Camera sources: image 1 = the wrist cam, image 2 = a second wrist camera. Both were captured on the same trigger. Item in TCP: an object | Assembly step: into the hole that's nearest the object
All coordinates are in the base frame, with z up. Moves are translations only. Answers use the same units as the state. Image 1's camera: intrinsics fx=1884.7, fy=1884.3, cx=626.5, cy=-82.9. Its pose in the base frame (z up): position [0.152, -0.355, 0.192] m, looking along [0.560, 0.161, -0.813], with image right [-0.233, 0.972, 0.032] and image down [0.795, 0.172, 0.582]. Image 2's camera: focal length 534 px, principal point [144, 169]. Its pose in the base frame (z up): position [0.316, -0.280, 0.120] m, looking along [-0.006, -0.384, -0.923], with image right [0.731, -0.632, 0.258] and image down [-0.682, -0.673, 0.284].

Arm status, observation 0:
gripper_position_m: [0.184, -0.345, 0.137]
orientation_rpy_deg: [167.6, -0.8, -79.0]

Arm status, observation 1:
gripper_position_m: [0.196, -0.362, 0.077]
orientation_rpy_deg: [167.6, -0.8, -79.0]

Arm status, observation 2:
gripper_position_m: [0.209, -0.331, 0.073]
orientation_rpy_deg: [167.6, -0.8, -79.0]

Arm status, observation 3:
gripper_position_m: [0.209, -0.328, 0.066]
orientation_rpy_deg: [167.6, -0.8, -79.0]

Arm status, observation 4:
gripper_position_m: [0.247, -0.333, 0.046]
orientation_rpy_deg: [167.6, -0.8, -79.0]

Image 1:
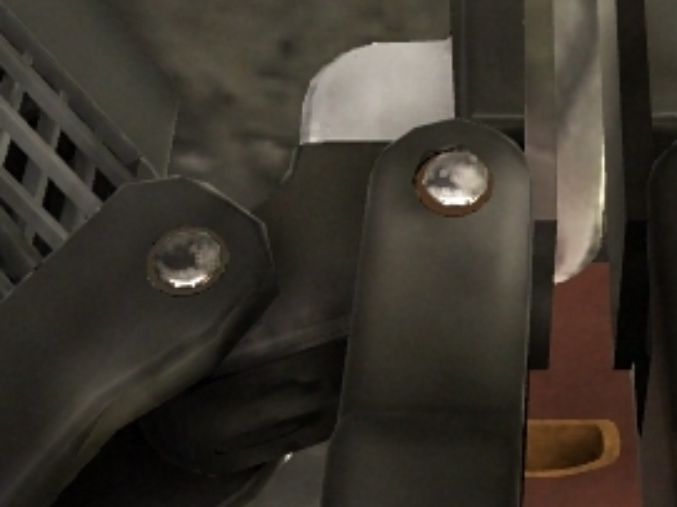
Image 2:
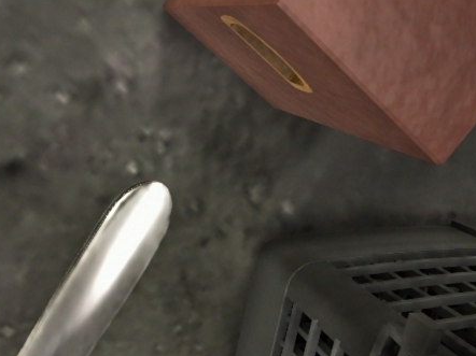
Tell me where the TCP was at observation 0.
[0.184, -0.345, 0.137]

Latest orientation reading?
[167.6, -0.8, -79.0]

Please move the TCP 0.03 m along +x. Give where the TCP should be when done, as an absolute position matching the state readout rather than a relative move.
[0.277, -0.333, 0.046]

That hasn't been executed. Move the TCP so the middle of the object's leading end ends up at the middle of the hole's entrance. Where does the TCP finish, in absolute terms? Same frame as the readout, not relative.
[0.276, -0.328, 0.048]
